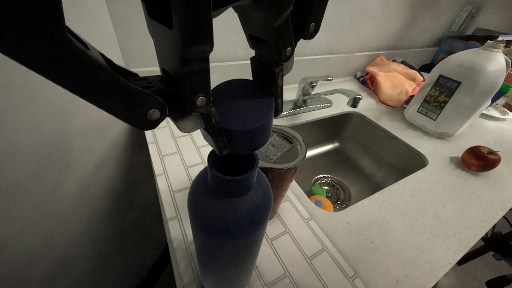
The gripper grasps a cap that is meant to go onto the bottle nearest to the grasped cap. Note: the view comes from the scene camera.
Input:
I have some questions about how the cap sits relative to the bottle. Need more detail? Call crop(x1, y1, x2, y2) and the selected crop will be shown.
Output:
crop(140, 70, 310, 240)
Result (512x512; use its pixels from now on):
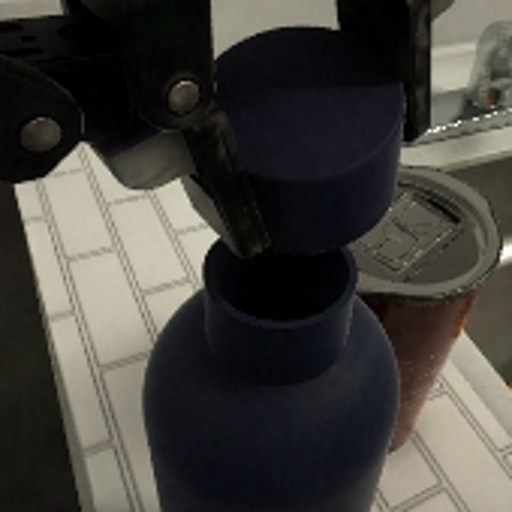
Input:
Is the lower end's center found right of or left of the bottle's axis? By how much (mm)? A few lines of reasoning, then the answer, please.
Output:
Lower end at (307, 177), bottle at (281, 267)
Gap along the axis ≈ 17.1 mm
Pushed straight on, it lands at (302, 231)
Its miss has a component of 18.8 px right
Scale that way ≈ 4.1 px/mm
Offset = 18.8 / 4.1 = 4.6 mm
So: 4.6 mm right
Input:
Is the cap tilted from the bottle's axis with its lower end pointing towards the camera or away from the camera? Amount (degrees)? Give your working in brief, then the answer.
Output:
If it were straight, the cap would be seen about 53° from end-on
It's seen about 36° from end-on
Its back end leans 53 - 36 = 17° towards the camera, so its lower end points away from the camera
So: 17° away
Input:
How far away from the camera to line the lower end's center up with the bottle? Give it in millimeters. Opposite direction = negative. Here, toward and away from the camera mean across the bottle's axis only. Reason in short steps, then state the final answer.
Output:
Lower end at (307, 177), bottle at (281, 267)
Gap along the axis ≈ 17.1 mm
Pushed straight on, it lands at (302, 231)
Its miss has a component of 38.2 px away from the camera
Scale that way ≈ 2.82 px/mm
Offset = 38.2 / 2.82 = 13.5 mm
So: -13.5
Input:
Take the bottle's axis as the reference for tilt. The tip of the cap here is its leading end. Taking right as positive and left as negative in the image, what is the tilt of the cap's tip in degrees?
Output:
7°
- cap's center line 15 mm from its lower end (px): (303, 136)
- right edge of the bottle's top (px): (358, 272)
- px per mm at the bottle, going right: 4.3
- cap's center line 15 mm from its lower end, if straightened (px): (311, 122)
